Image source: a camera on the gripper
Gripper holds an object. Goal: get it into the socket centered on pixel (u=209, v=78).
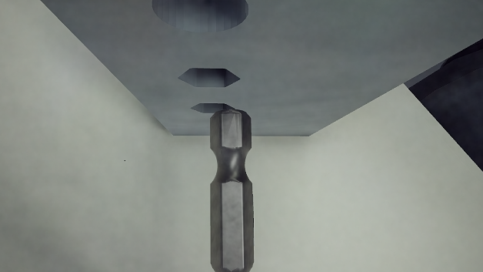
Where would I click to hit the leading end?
(230, 112)
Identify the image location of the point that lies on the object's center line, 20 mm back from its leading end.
(232, 231)
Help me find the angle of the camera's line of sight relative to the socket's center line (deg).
71 deg
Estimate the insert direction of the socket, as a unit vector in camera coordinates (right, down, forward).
[0.00, -0.99, 0.14]
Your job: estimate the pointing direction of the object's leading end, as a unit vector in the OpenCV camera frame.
[-0.02, -0.99, 0.15]
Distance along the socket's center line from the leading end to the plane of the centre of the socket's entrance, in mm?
9.3 mm
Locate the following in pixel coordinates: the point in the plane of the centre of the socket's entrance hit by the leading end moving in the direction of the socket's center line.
(230, 60)
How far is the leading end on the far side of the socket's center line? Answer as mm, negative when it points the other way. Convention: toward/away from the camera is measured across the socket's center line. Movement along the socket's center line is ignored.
-9.9
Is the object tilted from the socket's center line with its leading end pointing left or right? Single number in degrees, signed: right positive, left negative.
-1
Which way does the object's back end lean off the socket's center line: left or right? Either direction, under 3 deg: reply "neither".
neither
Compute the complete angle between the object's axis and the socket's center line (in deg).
1 deg
